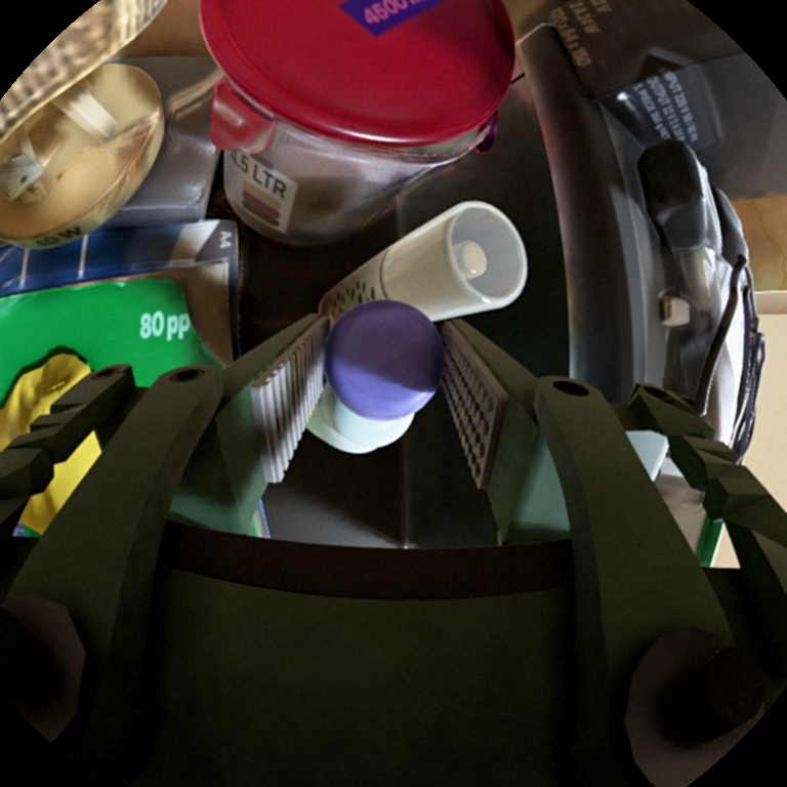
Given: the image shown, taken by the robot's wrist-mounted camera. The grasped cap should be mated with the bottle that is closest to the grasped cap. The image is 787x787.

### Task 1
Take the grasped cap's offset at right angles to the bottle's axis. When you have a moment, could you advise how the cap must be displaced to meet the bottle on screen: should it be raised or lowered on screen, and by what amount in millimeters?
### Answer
Lowered, 14.5 mm

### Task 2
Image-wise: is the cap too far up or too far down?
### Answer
Too far up

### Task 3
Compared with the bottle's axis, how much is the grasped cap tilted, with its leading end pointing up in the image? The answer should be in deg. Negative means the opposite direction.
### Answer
-12

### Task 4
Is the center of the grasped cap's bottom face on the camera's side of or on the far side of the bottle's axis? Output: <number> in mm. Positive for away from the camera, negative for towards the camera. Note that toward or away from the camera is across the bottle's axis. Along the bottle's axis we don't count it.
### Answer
-3.7

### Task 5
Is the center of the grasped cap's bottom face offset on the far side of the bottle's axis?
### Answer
No

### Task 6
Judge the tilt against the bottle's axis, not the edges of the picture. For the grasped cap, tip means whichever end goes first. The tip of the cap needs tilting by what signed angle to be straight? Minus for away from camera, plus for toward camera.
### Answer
+26°

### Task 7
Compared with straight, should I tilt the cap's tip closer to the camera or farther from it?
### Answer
Closer to the camera.
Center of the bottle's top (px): (375, 402)
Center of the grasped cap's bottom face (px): (383, 365)
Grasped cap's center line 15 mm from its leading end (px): (384, 353)
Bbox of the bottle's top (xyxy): [331, 355, 415, 446]
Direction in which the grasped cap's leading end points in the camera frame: [-0.04, 0.18, 0.98]
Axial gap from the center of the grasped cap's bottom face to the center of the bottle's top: 10.9 mm
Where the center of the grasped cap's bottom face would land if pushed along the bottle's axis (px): (372, 365)
